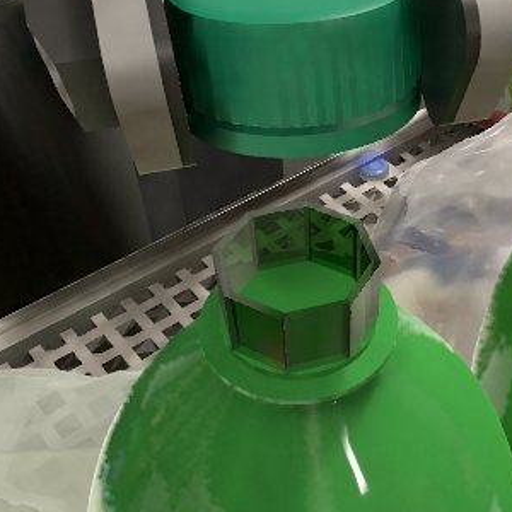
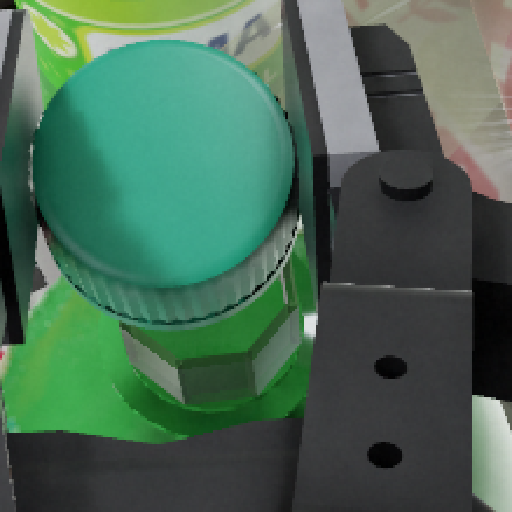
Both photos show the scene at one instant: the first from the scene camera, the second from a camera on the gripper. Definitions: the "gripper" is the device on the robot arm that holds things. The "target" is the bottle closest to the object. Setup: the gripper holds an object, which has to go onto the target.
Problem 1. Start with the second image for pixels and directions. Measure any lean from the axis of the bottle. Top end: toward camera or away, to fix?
away
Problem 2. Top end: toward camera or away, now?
toward
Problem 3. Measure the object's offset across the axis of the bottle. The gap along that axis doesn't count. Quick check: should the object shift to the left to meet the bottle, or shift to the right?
It should shift to the right.
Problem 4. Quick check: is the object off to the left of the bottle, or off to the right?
It's off to the left.
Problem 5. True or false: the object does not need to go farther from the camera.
False
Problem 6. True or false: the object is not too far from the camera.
True
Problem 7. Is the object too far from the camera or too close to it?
Too close to the camera, by 1.8 mm.
